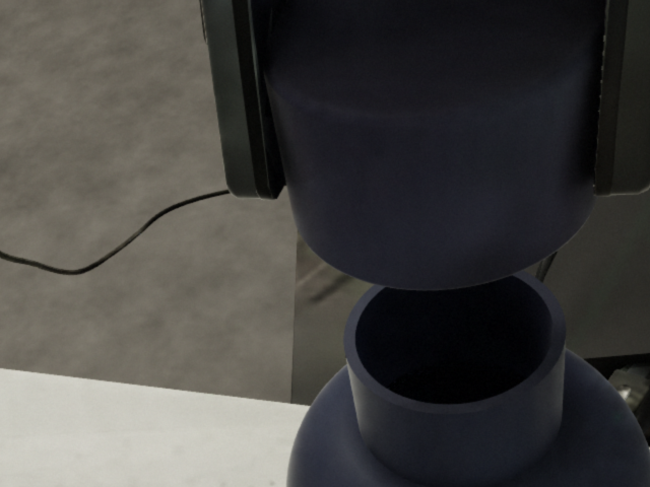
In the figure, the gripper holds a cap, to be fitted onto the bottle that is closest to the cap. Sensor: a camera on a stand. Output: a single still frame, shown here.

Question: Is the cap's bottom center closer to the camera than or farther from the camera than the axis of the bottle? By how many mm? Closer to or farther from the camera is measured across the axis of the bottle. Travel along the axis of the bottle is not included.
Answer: closer, 4.1 mm

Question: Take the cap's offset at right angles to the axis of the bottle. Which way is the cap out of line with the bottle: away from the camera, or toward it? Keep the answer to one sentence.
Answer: It is out of line toward the camera.

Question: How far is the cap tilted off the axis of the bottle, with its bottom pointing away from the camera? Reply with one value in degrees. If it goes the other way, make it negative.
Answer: 0
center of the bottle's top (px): (451, 330)
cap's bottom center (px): (440, 188)
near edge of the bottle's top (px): (457, 414)
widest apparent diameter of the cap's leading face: 310 px
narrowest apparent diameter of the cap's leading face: 193 px
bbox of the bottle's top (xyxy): [342, 256, 565, 413]
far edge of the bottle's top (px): (445, 256)
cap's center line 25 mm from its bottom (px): (430, 32)
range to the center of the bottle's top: 17.9 cm
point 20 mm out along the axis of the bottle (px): (445, 242)
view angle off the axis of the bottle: 43 degrees
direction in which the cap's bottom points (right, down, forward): [0.25, 0.63, 0.73]
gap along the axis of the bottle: 34.1 mm
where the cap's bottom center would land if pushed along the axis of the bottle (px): (451, 348)
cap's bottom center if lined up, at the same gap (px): (439, 170)
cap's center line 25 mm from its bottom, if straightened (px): (429, 32)
